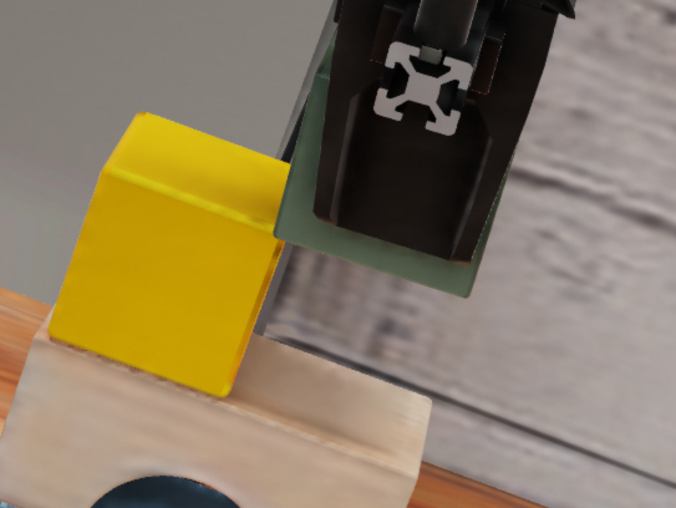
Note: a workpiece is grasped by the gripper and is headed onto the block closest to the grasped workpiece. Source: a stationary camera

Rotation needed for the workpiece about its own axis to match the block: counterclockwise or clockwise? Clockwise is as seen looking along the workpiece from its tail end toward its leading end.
counterclockwise
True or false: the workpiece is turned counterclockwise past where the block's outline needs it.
False
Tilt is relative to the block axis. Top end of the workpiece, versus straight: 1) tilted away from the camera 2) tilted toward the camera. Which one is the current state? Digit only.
2
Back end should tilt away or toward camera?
away
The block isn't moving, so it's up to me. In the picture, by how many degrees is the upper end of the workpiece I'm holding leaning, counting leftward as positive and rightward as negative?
4.3°
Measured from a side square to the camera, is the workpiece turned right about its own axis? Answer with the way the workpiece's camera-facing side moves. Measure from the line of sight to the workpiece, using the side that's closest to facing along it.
no
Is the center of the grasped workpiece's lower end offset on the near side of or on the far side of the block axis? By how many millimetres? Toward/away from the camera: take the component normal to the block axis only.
near side, 2.5 mm
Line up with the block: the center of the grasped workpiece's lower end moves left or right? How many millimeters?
right, 2.0 mm
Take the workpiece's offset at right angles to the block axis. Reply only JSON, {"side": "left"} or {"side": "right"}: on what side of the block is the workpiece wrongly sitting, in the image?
{"side": "left"}
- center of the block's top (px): (332, 399)
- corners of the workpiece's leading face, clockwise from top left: (314, 146), (498, 205), (468, 301), (270, 238)
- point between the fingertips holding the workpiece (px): (414, 181)
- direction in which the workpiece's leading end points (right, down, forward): [-0.25, 0.81, 0.53]
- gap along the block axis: 31.4 mm
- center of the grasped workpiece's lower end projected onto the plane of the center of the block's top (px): (318, 401)
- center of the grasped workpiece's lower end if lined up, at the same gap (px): (403, 221)
